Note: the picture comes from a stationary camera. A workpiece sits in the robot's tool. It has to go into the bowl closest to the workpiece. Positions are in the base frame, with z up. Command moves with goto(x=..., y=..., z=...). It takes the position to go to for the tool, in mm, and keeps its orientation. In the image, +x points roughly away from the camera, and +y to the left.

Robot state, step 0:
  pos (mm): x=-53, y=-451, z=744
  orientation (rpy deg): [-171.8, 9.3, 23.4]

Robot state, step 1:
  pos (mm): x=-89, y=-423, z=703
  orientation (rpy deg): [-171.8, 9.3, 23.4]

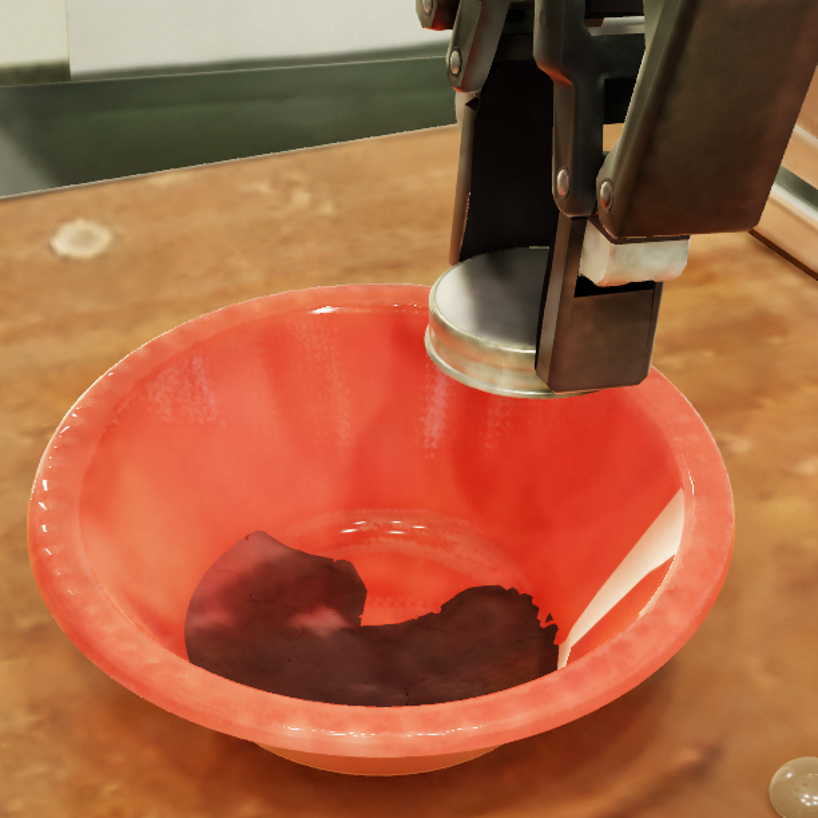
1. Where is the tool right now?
x=-89, y=-423, z=703
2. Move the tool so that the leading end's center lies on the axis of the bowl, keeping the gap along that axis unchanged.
goto(x=-89, y=-392, z=703)
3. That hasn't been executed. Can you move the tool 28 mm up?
goto(x=-89, y=-423, z=731)
